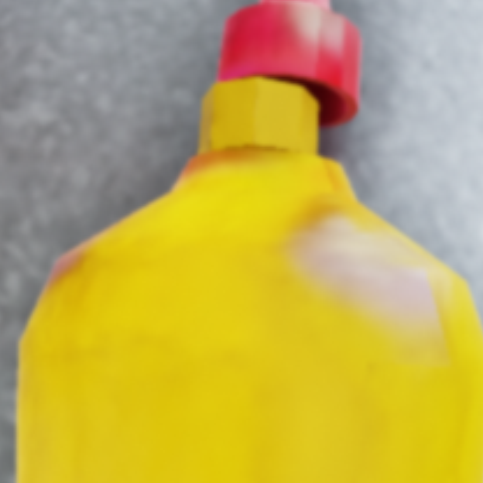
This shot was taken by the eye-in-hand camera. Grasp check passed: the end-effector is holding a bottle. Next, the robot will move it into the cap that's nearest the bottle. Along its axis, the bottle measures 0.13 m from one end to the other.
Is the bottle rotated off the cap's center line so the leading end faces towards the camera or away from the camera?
towards
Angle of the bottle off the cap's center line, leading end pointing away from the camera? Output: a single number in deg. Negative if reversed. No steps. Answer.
-2
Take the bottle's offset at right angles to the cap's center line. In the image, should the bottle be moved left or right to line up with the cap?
Right
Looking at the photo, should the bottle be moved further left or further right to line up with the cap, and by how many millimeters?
Further right, 3.5 mm
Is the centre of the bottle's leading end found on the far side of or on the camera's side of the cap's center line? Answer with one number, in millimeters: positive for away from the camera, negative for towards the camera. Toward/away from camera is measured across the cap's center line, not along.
-2.9
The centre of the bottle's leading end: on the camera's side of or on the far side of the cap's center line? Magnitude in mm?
camera's side, 2.9 mm
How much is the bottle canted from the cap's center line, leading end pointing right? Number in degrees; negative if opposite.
-3
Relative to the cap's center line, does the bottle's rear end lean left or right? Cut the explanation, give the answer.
right
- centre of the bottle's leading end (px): (260, 100)
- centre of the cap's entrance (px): (286, 102)
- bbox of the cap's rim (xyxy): [225, 75, 346, 126]
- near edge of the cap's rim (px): (290, 76)
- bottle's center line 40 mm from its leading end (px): (241, 402)
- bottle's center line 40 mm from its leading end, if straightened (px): (222, 401)
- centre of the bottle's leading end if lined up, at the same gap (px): (285, 112)
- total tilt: 4°
